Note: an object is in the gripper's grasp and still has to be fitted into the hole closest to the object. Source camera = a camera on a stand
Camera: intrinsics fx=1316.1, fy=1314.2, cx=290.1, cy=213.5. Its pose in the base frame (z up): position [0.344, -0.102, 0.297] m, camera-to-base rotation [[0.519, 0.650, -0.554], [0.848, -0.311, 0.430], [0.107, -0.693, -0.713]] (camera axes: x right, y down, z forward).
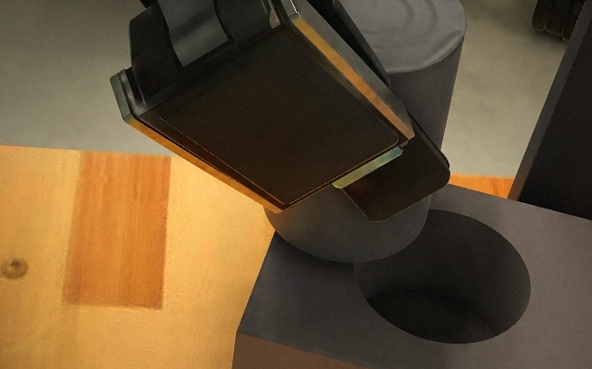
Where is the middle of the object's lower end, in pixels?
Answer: (344, 201)
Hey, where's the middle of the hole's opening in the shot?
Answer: (442, 273)
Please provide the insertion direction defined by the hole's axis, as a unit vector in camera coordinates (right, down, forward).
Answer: [-0.11, 0.69, 0.71]
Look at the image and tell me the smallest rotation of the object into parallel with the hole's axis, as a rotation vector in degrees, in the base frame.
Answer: [-2, 1, 0]
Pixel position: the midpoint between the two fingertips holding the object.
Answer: (385, 127)
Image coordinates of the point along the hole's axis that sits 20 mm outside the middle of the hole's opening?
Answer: (458, 218)
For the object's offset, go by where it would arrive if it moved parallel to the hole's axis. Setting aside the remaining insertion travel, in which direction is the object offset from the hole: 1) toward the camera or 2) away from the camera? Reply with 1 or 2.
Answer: 2
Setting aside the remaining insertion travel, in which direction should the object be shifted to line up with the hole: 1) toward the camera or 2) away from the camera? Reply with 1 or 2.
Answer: 1
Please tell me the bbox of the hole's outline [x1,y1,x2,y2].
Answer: [353, 209, 530, 343]
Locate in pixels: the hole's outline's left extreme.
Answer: (355, 252)
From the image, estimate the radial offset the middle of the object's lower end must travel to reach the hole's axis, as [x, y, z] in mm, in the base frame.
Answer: [29.4, 10.9, 0.0]
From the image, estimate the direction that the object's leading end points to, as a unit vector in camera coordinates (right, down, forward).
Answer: [-0.07, 0.69, 0.72]
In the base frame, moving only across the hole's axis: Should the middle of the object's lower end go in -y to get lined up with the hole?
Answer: No
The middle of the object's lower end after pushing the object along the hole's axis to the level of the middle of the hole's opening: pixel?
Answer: (342, 210)
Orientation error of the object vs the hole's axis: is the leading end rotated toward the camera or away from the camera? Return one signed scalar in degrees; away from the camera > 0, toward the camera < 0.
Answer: +1
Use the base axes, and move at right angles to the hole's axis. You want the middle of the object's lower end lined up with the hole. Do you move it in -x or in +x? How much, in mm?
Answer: +x, 29.4 mm
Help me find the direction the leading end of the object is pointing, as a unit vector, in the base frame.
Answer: [0.02, 0.03, -1.00]
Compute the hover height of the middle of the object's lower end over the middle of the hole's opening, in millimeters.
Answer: 3.4 mm
